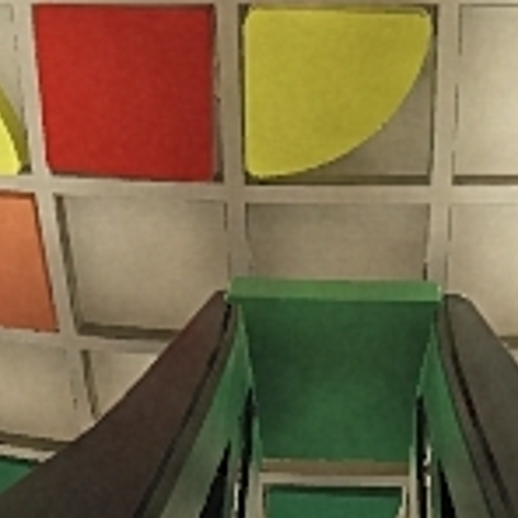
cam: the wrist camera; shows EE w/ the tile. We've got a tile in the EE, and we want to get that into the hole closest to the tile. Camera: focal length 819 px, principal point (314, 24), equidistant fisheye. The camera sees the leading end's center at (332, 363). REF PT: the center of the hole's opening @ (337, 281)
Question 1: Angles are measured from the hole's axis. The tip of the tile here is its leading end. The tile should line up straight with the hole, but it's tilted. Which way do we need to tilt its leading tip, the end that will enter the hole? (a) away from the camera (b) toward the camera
b

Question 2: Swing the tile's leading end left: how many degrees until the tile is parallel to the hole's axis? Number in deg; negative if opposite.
-1

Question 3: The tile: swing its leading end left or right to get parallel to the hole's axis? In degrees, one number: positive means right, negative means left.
+1

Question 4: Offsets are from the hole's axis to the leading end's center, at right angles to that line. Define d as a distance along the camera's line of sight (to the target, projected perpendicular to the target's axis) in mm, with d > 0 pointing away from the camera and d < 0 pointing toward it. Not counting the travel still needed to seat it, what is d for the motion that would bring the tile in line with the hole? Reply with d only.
2.4

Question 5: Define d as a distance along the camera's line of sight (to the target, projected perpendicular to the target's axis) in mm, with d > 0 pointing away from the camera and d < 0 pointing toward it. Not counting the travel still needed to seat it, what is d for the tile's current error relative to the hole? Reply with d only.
-2.4

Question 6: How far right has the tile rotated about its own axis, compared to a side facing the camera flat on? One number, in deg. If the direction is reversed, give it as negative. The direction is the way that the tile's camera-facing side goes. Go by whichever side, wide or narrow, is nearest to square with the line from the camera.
0

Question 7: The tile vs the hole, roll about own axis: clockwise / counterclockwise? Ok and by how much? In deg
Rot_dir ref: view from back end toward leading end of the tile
1 degree clockwise
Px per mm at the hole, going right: 6.6
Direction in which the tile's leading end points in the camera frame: [0.04, -0.20, 0.98]

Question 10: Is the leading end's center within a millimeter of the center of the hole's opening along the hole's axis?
No
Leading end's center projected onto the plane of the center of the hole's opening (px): (337, 267)
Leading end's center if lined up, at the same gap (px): (332, 378)
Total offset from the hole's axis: 2.4 mm
